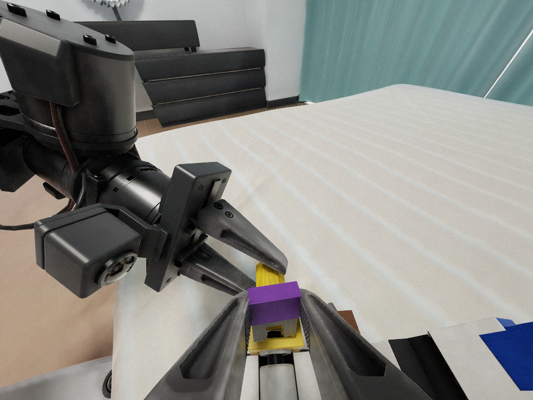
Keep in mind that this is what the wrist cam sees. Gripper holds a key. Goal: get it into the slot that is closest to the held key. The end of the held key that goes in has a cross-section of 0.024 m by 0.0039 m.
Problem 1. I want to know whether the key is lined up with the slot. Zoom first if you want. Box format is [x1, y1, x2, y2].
[230, 260, 330, 360]
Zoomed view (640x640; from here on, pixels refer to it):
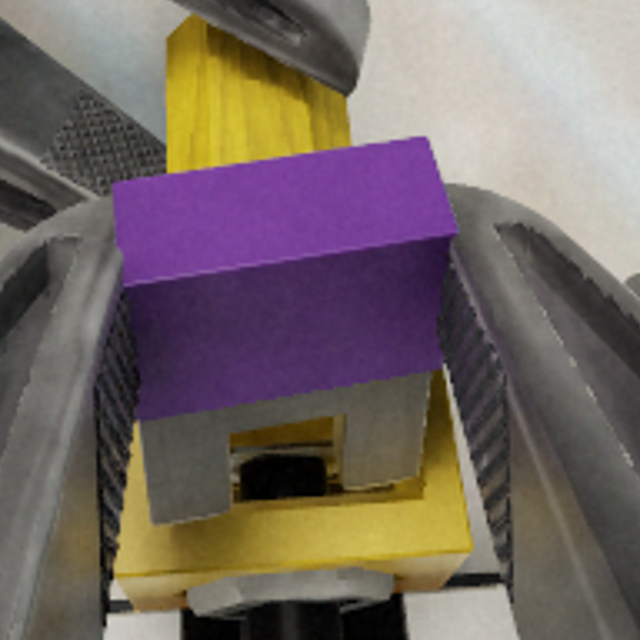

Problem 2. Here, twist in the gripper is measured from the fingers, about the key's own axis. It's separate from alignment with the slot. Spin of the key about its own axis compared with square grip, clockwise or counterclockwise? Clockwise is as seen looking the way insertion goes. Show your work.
Across its leading end, its midline runs from [159, 515] to [404, 470]
Square in the fingers, that would run from [159, 494] to [408, 489]
So it's rolled about 8° counterclockwise
Answer: counterclockwise

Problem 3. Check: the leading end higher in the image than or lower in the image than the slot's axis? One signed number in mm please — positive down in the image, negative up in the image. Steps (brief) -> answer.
Leading end at [283, 492], slot at [286, 464]
Gap along the axis ≈ 0.8 mm
Pushed straight in, it lands at [283, 494]
Its miss has a component of 30.1 px down in the image
Scale that way ≈ 13.61 px/mm
Offset = 30.1 / 13.61 = 2.2 mm
Answer: 2.2

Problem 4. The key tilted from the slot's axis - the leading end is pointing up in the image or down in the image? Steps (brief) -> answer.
Leading end at [283, 492]
30 mm back along its center line: [282, 304]
If it were straight, that would be at [287, 414]
The difference has a component of 113.4 px up in the image
At about 15.67 px/mm, that's 113.4 / 15.67 = 7.2 mm
Its rear end leans asin(7.2 / 30) = 14° that way, so its leading end points down in the image
Answer: down

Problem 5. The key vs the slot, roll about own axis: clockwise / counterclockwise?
counterclockwise

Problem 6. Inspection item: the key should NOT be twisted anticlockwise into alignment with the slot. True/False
True
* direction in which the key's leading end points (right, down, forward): [0.02, 0.87, 0.49]
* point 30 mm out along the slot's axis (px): [290, 381]
